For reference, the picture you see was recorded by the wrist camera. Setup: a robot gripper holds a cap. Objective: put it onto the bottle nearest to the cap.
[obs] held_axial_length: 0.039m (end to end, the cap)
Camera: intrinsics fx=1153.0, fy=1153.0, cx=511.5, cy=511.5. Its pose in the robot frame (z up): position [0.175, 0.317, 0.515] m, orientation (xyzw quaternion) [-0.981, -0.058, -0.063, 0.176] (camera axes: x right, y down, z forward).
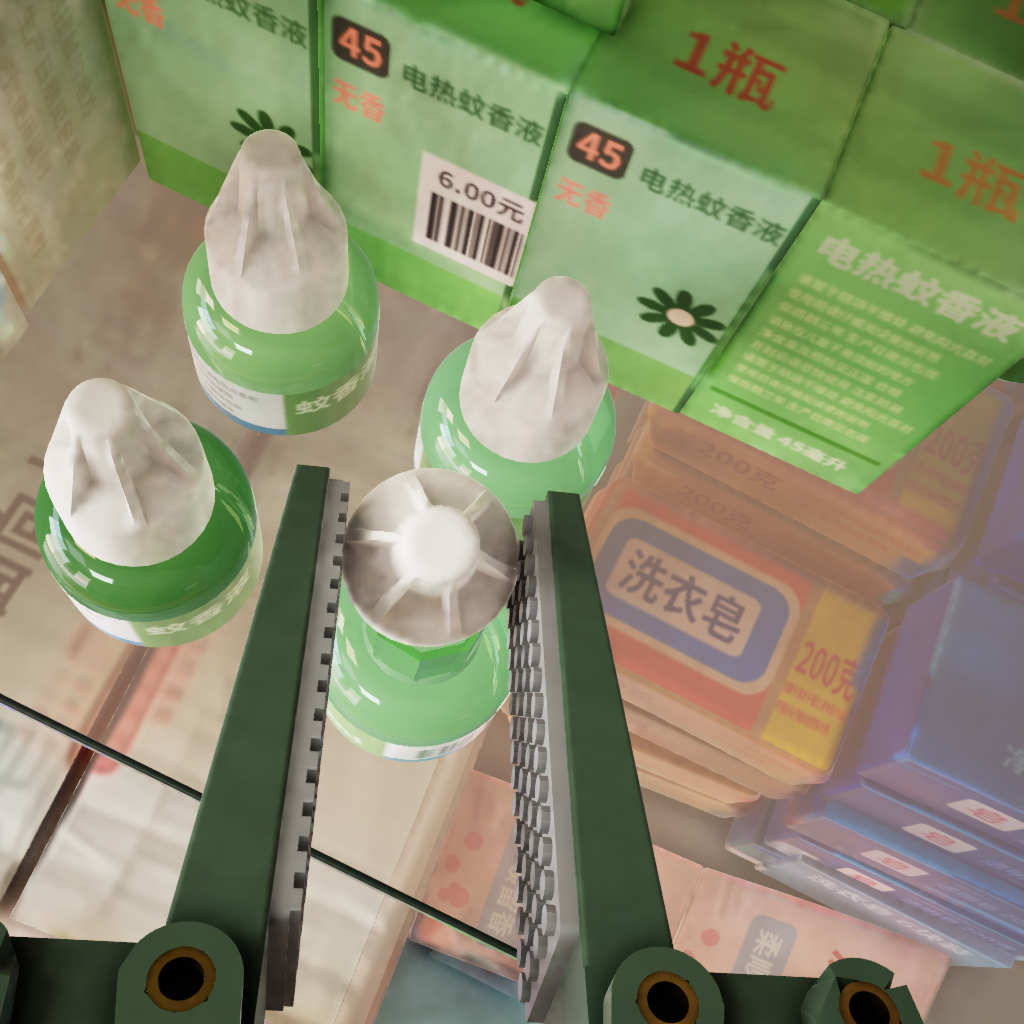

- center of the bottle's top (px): [430, 598]
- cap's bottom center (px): [426, 562]
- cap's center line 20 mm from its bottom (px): [433, 554]
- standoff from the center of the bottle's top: 10.3 mm
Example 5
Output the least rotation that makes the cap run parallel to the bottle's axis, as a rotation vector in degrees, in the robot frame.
[-14, 0, 0]
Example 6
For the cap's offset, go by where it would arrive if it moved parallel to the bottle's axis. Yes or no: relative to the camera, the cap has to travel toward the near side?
Yes
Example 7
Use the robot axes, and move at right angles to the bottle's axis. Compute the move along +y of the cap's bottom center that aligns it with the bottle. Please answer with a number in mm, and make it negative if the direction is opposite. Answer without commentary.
-2.9
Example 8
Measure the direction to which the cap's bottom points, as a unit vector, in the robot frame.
[0.00, 0.24, -0.97]
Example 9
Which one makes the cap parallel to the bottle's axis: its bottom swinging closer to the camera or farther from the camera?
closer
